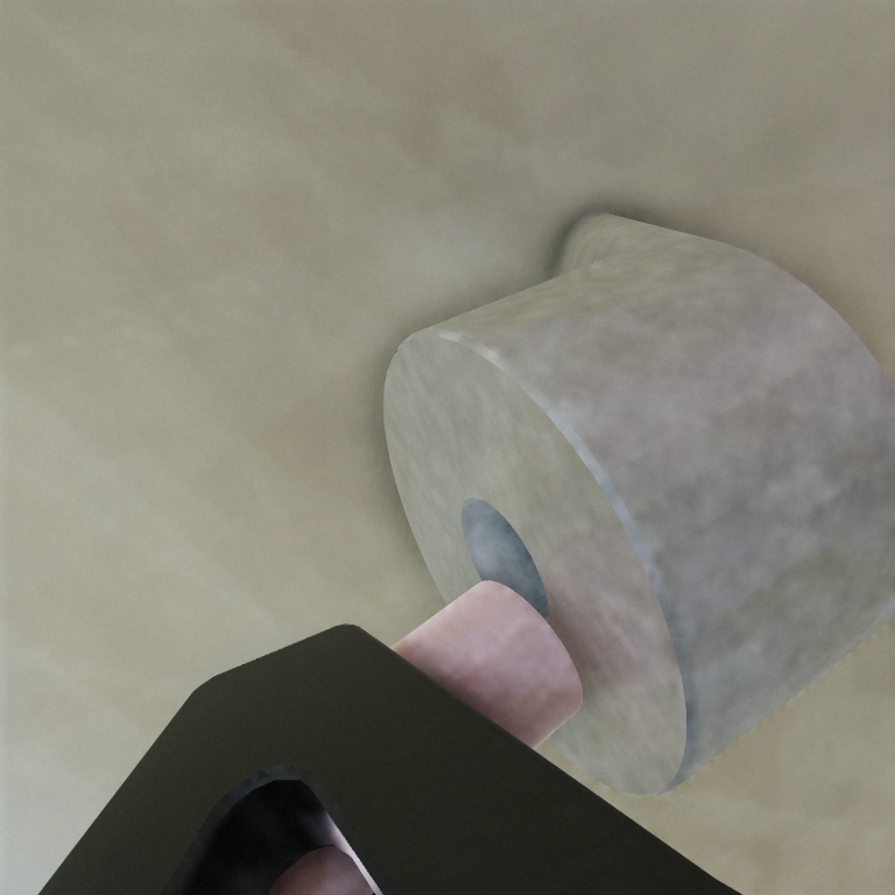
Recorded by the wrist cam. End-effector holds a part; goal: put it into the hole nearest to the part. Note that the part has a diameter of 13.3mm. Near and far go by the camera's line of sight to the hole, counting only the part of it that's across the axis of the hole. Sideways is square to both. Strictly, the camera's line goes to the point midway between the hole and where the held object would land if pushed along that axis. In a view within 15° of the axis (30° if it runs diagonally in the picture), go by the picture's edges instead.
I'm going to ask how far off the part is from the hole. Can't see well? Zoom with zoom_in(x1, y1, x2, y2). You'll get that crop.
zoom_in(250, 385, 760, 895)
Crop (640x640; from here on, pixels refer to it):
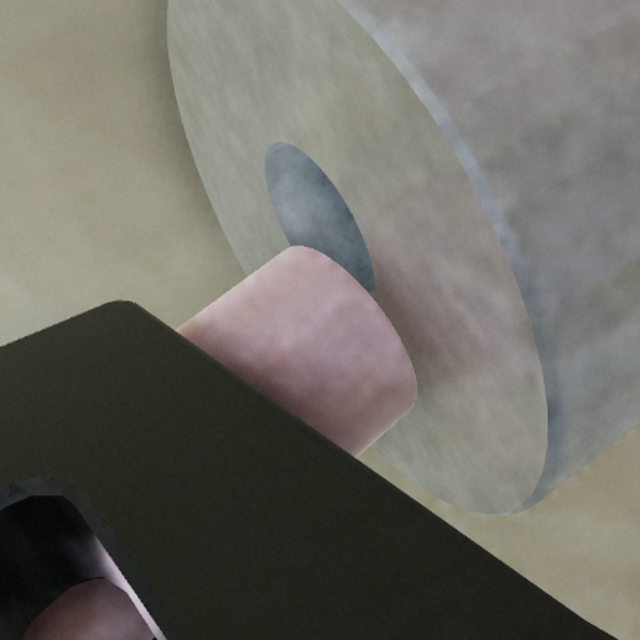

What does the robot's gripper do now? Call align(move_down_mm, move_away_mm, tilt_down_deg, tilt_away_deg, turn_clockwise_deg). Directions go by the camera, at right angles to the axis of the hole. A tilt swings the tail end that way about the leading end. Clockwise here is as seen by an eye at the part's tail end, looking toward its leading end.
align(-7.0, 2.8, -7, 1, 0)
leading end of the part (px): (350, 323)
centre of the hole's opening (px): (316, 227)
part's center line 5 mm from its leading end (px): (295, 368)
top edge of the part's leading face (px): (292, 243)
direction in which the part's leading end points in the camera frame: [0.78, -0.48, 0.40]
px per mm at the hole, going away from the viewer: 5.0
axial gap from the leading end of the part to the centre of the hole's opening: 0.25 cm
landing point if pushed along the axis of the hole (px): (378, 306)
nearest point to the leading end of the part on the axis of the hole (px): (288, 242)
